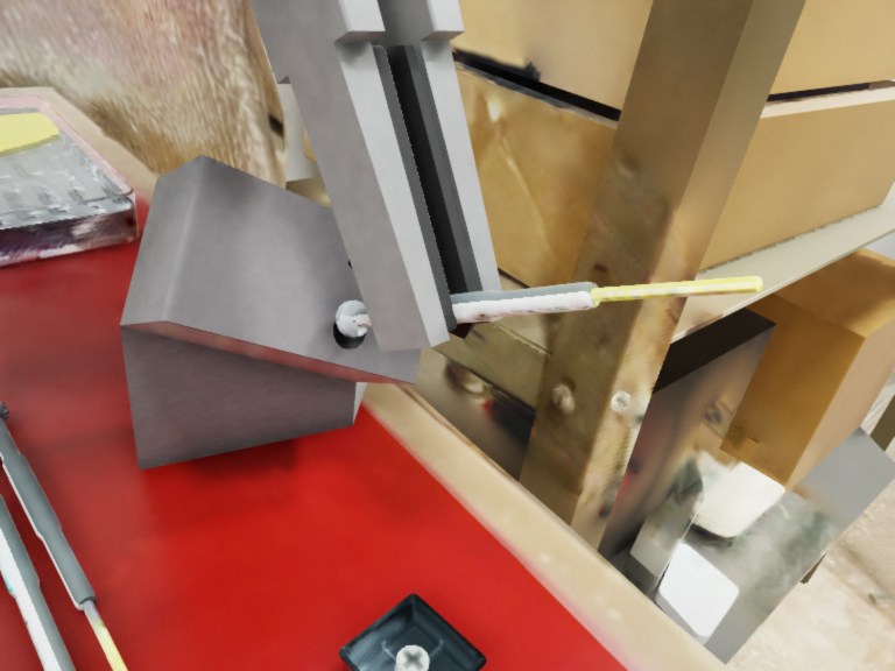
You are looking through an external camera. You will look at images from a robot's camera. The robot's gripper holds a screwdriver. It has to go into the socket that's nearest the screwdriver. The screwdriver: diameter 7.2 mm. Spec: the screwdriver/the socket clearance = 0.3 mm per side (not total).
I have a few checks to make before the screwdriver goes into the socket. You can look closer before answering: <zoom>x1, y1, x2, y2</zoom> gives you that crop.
<zoom>310, 250, 430, 370</zoom>
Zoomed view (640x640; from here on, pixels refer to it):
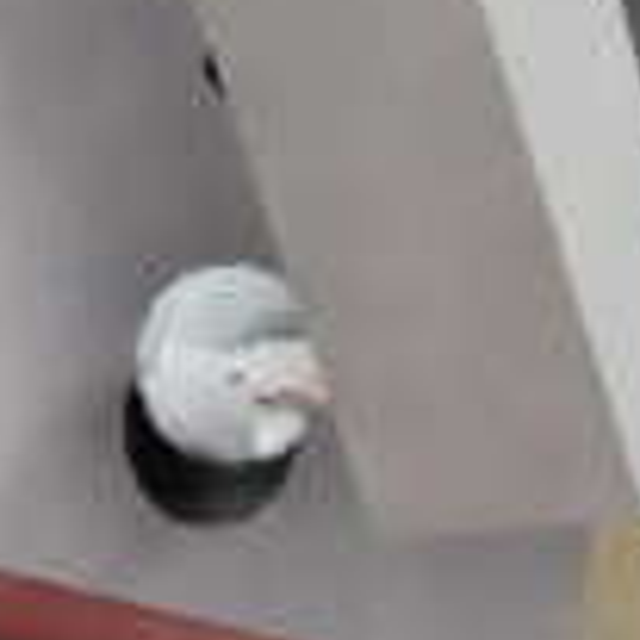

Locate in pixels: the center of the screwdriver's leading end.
[213, 367]

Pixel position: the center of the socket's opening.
[211, 426]

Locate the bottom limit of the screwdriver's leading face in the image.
[220, 464]

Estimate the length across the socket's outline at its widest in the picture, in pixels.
208 px

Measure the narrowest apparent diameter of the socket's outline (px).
173 px

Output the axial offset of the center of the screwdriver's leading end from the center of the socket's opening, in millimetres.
2.7 mm

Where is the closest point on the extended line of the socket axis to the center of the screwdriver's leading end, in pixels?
[252, 424]

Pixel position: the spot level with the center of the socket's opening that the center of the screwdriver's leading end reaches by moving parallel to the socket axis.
[172, 369]

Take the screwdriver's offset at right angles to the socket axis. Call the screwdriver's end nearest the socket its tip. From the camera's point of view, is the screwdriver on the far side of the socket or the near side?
The near side

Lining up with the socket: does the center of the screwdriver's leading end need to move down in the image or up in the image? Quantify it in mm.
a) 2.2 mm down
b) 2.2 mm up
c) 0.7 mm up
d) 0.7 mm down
a

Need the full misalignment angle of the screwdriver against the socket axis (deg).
1°
